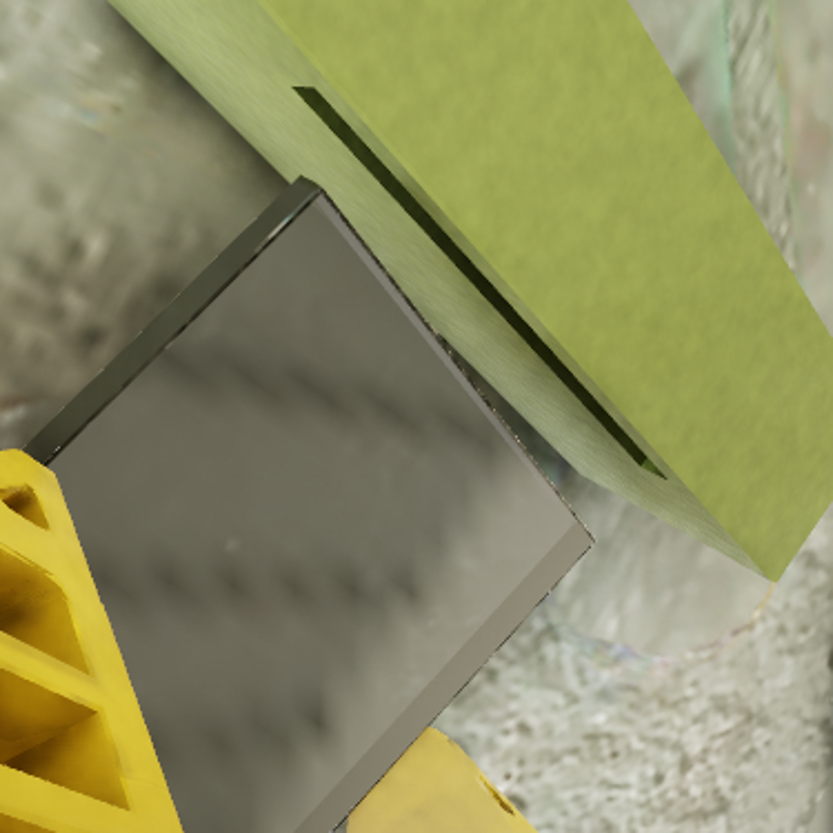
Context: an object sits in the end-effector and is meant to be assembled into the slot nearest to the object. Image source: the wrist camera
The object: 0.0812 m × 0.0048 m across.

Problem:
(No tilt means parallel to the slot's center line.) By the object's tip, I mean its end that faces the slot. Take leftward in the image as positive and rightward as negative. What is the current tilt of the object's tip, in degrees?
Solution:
-6°

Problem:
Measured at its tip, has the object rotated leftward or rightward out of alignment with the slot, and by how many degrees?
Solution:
Rightward, 6°

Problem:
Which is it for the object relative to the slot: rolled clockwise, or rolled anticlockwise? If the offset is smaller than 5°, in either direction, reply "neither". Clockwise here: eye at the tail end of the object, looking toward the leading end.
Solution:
clockwise

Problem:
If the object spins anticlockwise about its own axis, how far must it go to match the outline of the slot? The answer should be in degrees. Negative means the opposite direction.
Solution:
9

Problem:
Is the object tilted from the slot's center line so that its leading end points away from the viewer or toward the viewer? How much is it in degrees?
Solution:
0°

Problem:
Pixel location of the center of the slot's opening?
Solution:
(511, 316)

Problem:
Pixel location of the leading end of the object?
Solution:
(478, 394)

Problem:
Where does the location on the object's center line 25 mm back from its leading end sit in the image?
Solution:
(344, 536)

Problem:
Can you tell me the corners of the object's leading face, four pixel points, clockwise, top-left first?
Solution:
(300, 174), (323, 187), (596, 540), (575, 523)

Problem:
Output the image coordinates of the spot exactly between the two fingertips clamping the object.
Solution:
(238, 643)

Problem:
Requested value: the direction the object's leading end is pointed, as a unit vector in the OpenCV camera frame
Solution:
[0.70, -0.71, 0.12]

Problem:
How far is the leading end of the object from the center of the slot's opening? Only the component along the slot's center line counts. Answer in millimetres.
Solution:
10.3 mm

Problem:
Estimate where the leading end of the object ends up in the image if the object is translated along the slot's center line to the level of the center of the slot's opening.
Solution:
(525, 333)

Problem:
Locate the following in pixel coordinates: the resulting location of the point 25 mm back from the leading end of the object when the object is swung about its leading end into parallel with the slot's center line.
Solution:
(359, 550)
